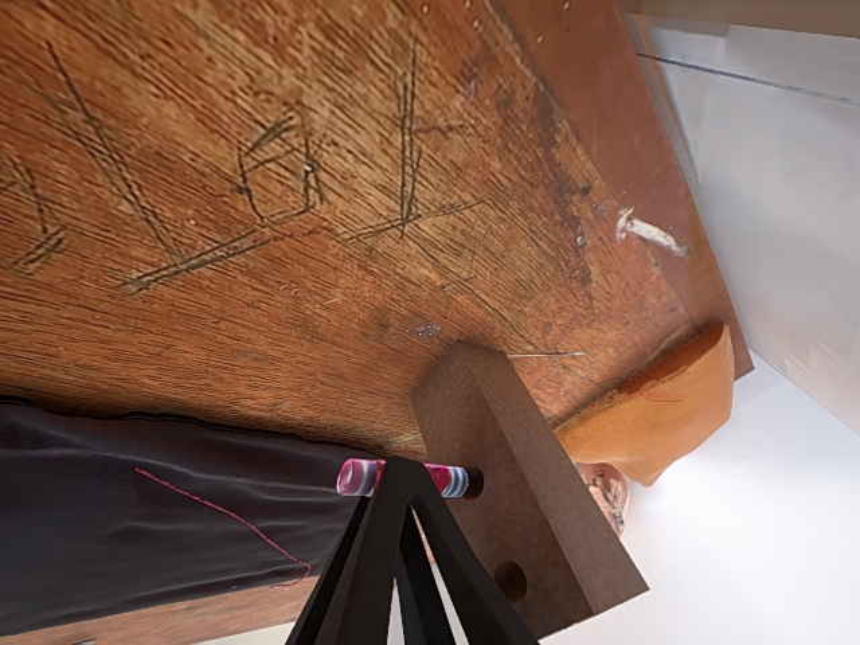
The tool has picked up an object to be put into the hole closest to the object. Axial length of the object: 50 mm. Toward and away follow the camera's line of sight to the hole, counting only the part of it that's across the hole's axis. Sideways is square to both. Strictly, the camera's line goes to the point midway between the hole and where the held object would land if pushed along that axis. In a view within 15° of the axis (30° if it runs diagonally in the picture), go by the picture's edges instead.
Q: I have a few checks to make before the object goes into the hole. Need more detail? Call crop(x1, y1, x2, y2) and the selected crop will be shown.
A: crop(320, 360, 530, 570)
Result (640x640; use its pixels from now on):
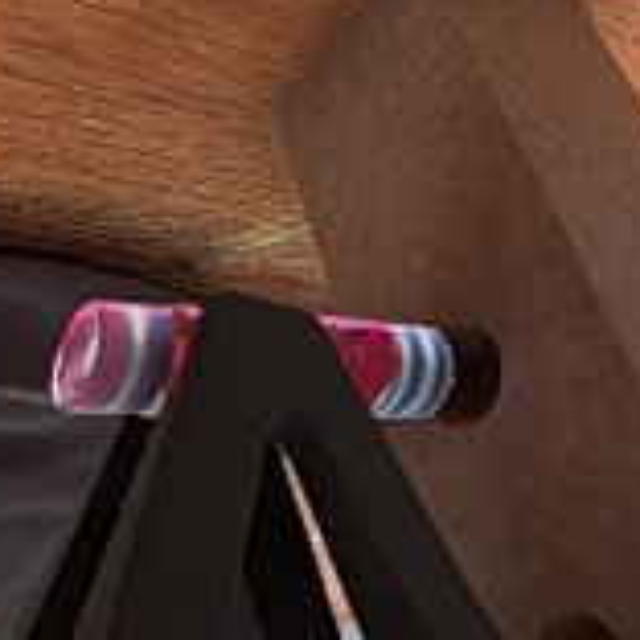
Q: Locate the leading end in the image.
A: [423, 371]
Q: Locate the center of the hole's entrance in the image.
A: [461, 374]
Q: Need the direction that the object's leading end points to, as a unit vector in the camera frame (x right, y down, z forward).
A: [0.81, 0.27, 0.52]
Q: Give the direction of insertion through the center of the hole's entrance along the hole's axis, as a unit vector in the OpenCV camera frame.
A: [0.79, 0.23, 0.57]
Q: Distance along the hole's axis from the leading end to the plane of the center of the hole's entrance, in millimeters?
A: 3.3 mm
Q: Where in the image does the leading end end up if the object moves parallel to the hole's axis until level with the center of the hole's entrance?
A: [442, 370]
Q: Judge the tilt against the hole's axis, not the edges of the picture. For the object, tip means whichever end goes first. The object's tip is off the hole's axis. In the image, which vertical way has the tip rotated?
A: Down
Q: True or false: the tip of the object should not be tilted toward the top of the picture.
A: False
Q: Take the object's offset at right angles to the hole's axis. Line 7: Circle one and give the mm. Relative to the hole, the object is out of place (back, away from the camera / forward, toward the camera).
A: Back, away from the camera, 3.7 mm
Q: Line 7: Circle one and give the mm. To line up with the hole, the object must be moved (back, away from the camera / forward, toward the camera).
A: Forward, toward the camera, 3.7 mm
